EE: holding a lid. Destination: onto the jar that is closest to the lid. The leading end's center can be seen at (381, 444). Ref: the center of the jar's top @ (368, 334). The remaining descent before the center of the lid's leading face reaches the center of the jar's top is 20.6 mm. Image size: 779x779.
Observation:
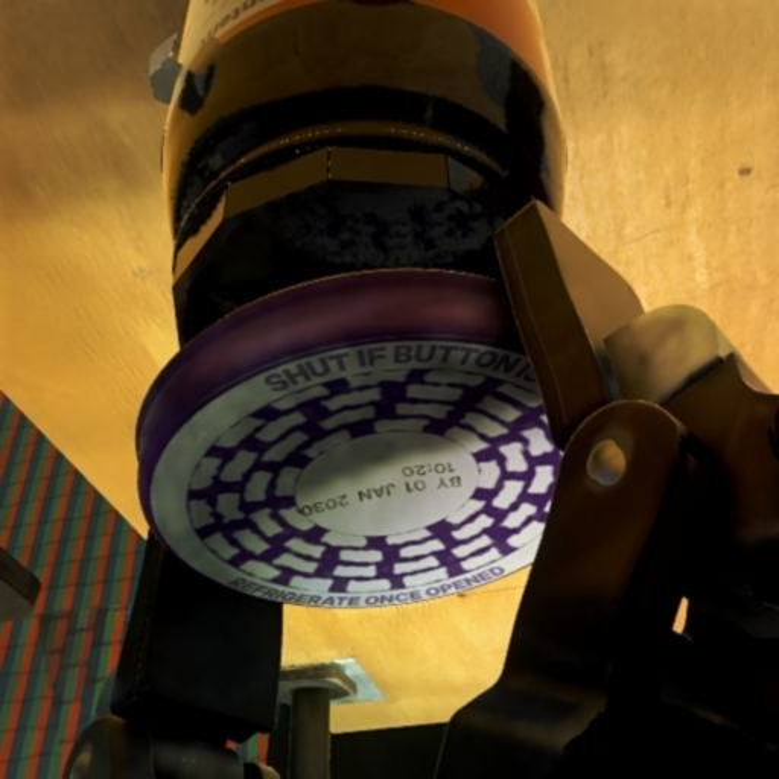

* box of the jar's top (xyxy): [172, 180, 563, 443]
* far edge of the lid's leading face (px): (383, 561)
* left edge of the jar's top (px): (172, 337)
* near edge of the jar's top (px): (364, 177)
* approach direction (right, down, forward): [-0.02, -0.79, 0.62]
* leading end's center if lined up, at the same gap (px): (369, 444)
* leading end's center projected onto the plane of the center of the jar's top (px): (379, 334)
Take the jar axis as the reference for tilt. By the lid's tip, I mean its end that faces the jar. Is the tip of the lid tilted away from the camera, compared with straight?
Yes
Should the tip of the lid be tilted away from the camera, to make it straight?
No
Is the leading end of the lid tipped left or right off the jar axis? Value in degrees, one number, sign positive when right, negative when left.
-5.1
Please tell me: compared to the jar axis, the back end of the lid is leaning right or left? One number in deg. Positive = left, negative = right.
-5.1
